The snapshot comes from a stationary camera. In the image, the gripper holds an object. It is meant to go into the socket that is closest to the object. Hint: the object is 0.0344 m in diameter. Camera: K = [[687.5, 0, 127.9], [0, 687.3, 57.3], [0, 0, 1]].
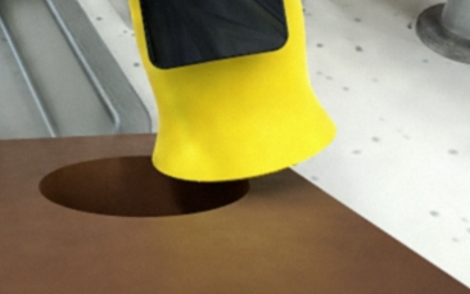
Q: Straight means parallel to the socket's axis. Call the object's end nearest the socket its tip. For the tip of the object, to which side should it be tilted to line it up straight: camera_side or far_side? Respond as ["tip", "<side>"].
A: ["tip", "camera_side"]
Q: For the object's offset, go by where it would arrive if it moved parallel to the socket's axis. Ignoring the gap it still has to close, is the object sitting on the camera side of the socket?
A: No
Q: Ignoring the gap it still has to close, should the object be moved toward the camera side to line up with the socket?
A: Yes
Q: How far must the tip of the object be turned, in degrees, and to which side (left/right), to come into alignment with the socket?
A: 12.0 degrees, left
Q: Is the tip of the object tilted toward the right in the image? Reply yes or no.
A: yes
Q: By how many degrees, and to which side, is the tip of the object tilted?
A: 12.0° to the right
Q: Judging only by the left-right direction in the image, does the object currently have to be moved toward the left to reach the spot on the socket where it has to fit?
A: Yes
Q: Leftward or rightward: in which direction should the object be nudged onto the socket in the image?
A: Leftward
